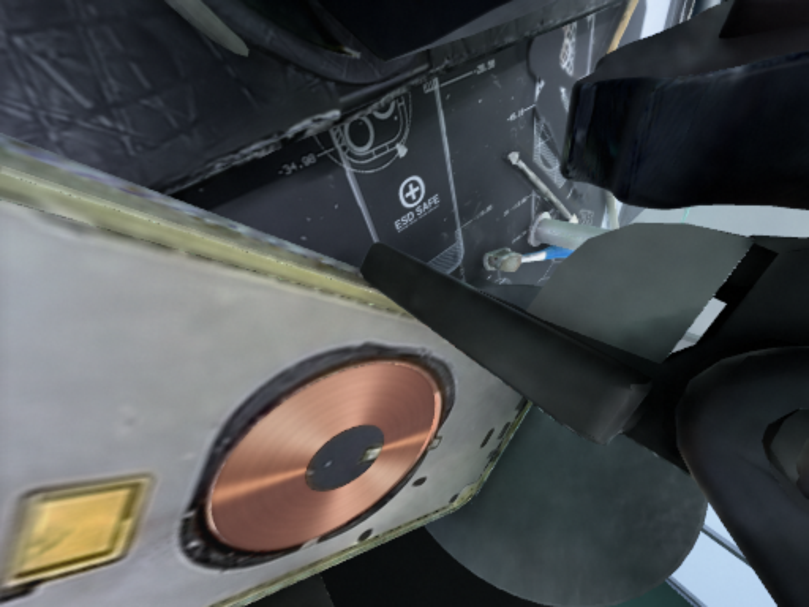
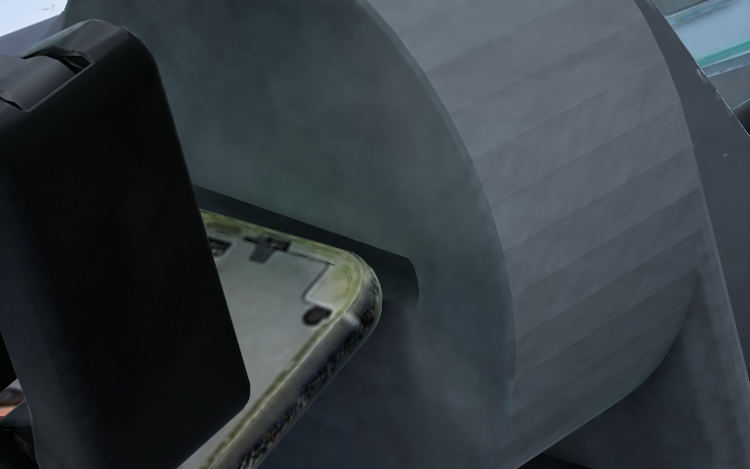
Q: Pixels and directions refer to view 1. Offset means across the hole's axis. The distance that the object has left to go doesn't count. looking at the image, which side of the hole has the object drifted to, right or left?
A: right

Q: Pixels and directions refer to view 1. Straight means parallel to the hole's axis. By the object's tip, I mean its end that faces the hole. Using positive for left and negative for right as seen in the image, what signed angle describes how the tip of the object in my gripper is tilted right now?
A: -18°

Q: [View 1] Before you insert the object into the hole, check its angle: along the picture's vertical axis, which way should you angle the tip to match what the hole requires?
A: Up

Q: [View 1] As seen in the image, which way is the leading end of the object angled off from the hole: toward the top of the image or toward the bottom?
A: bottom

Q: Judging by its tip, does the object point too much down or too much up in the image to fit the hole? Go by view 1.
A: down
